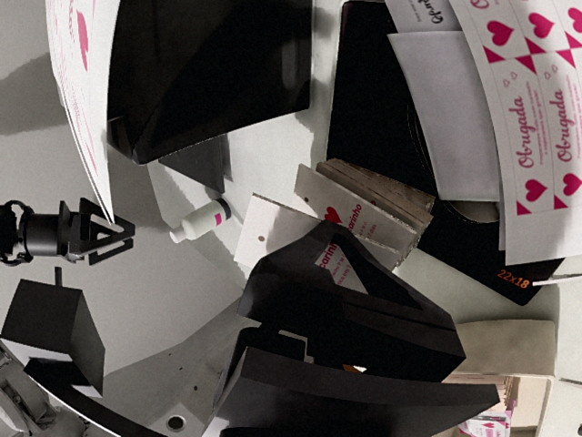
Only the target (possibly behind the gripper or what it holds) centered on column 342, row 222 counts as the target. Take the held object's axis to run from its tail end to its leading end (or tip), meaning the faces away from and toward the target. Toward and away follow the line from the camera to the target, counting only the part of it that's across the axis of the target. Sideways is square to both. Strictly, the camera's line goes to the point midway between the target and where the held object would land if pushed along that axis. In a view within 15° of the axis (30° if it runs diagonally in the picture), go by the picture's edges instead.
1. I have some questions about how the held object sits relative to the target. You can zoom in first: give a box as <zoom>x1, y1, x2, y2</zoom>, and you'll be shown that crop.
<zoom>180, 70, 480, 370</zoom>
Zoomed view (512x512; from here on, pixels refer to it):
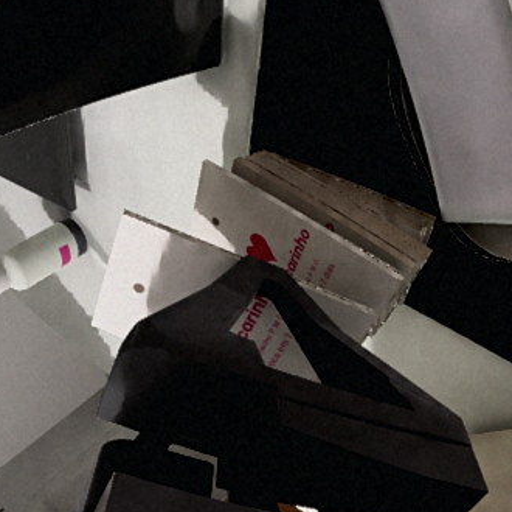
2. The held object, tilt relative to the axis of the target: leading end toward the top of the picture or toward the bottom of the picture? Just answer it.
up
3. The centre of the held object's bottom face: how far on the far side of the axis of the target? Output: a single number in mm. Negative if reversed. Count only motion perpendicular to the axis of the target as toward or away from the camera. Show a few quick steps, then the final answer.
Leading end at [227, 317], target at [276, 261]
Gap along the axis ≈ 39.0 mm
Pushed straight on, it lands at [285, 263]
Its miss has a component of 4.6 px to the near side
Scale that way ≈ 1.82 px/mm
Offset = 4.6 / 1.82 = 2.5 mm
Answer: -2.5
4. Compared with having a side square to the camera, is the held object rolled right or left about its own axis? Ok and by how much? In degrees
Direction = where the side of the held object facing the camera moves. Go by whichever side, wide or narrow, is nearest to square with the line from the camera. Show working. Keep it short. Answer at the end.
Across its leading end, its midline runs from [107, 269] to [340, 360]
Square to the camera, that would run from [103, 292] to [352, 340]
So it's rolled about 13° right
Answer: right, 13 degrees
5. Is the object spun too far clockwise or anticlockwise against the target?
clockwise
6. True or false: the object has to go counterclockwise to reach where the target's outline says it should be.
True.
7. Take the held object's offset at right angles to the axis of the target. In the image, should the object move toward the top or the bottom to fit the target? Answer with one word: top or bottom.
top
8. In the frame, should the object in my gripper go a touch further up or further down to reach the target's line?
up
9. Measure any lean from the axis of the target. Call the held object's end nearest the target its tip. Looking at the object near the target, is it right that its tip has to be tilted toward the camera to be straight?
Yes
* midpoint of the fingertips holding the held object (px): [236, 323]
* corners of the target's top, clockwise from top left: [201, 159], [398, 278], [345, 358], [185, 248]
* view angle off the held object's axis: 37 degrees
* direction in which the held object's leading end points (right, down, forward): [0.19, -0.47, 0.86]
